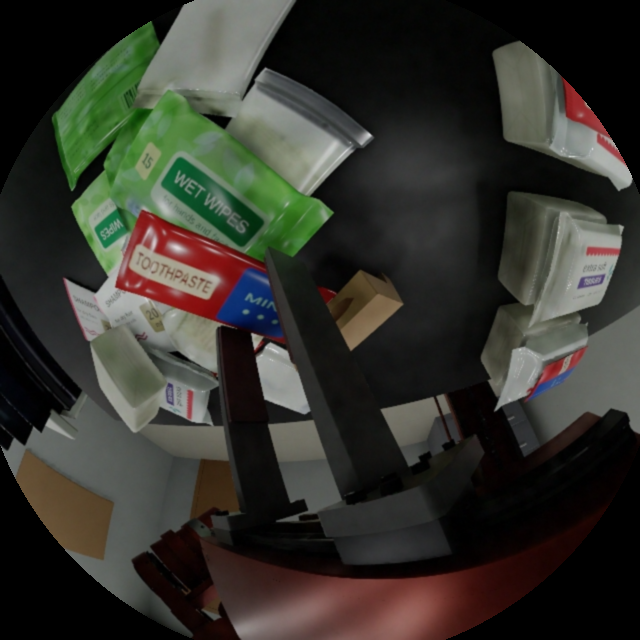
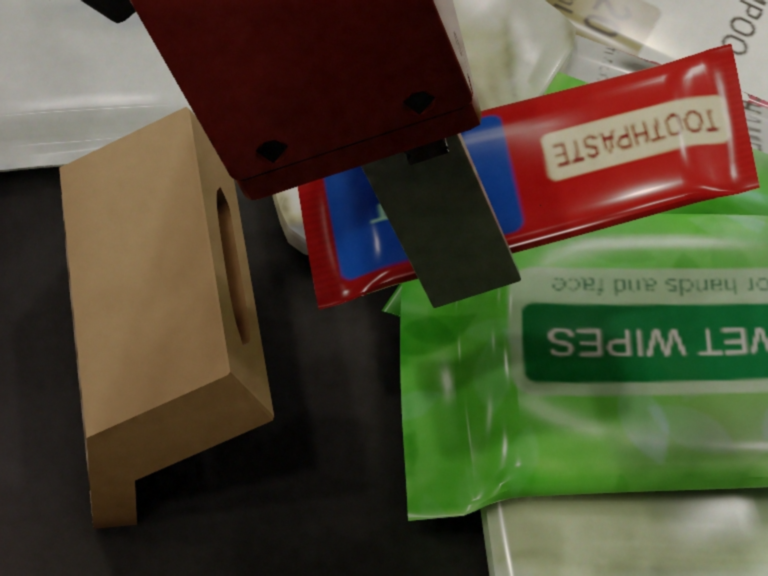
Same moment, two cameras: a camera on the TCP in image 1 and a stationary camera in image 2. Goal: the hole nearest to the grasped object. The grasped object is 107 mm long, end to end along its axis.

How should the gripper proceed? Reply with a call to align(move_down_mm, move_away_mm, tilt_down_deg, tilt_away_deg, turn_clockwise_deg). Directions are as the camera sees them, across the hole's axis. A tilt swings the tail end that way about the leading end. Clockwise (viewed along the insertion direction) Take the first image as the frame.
align(-0.2, 5.6, 10, -9, 0)
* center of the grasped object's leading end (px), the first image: (310, 321)
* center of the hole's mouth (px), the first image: (326, 323)
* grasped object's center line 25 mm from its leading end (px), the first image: (272, 307)
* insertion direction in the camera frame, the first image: [0.68, 0.10, 0.73]
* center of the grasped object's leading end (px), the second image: (303, 231)
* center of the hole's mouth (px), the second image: (232, 264)
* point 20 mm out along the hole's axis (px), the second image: (307, 230)
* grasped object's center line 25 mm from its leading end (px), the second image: (408, 202)
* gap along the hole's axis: 20.7 mm
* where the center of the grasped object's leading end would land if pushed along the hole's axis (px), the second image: (225, 267)
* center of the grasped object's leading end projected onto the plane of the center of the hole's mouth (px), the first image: (333, 324)
